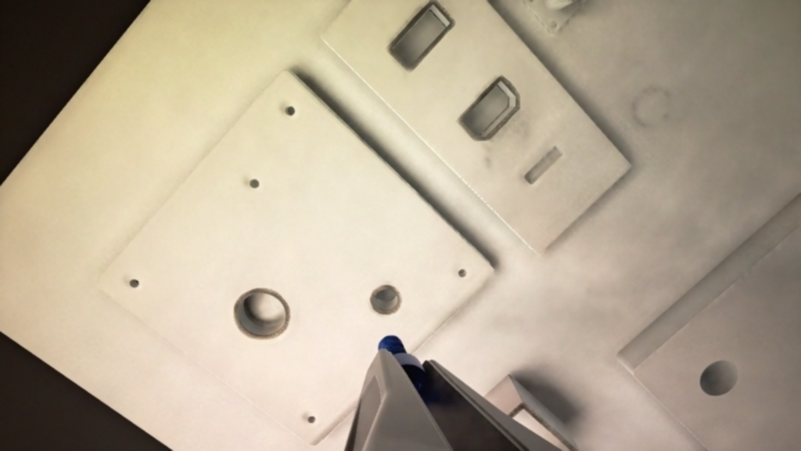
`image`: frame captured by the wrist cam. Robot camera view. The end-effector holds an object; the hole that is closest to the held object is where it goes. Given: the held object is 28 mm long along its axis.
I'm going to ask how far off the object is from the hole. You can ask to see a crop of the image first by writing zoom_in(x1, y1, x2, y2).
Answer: zoom_in(310, 280, 430, 400)
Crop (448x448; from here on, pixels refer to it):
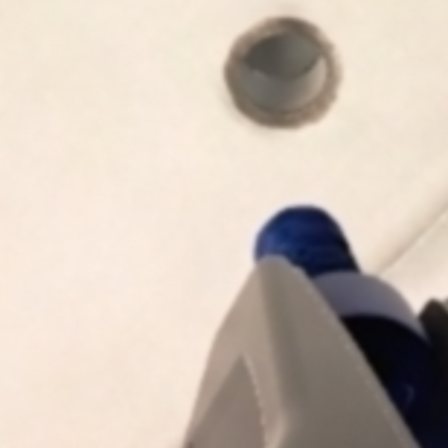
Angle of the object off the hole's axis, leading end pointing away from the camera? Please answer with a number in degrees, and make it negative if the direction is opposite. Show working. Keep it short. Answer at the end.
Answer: If it were straight, the object would be seen about 29° from end-on
It's seen about 23° from end-on
Its back end leans 29 - 23 = 6° toward the camera, so its leading end points away from the camera
So: +6
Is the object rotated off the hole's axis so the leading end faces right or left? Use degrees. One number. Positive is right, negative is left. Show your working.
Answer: Leading end at (298,247)
10 mm back along its center line: (317,294)
If it were straight, that would be at (303,310)
The difference has a component of 14.6 px right
At about 12.39 px/mm, that's 14.6 / 12.39 = 1.2 mm
Its back end leans asin(1.2 / 10) = 7° that way, so its leading end points left
So: -7
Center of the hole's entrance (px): (283,74)
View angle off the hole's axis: 24°
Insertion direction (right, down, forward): [-0.07, -0.25, 0.97]
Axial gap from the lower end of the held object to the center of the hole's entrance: 37.5 mm
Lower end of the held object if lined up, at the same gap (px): (298,250)
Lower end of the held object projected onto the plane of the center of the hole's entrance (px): (283,71)
